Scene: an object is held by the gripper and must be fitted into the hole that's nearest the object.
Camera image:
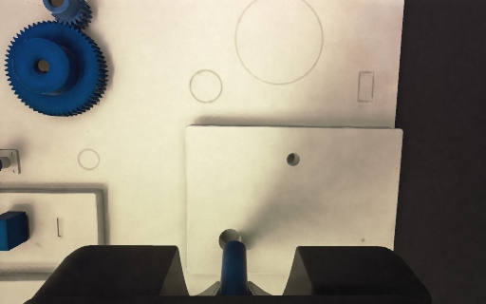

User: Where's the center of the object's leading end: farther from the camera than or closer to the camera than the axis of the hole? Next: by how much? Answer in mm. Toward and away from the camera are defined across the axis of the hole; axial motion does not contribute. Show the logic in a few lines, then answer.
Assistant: Leading end at [234, 249], hole at [229, 240]
Gap along the axis ≈ 5.3 mm
Pushed straight in, it lands at [234, 245]
Its miss has a component of 5.2 px farther from the camera
Scale that way ≈ 1.35 px/mm
Offset = 5.2 / 1.35 = 3.9 mm
Answer: 3.9 mm farther
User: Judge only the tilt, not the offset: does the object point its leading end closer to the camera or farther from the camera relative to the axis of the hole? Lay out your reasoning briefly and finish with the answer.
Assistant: If it were straight, the object would be seen about 27° from end-on
It's seen about 41° from end-on
Its back end leans 41 - 27 = 14° farther from the camera, so its leading end points closer to the camera
Answer: closer
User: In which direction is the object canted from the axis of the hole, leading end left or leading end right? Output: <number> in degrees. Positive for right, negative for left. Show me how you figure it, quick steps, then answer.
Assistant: Leading end at [234, 249]
30 mm back along its center line: [233, 285]
If it were straight, that would be at [234, 275]
The difference has a component of 0.5 px left
At about 1.74 px/mm, that's 0.5 / 1.74 = 0.3 mm
Its back end leans asin(0.3 / 30) = 1° that way, so its leading end points right
Answer: 1
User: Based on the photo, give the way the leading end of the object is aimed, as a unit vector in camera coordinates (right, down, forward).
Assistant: [-0.02, -0.33, 0.94]
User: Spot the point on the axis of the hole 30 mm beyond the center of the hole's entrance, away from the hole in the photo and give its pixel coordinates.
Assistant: [228, 263]
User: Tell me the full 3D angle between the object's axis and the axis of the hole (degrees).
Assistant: 14
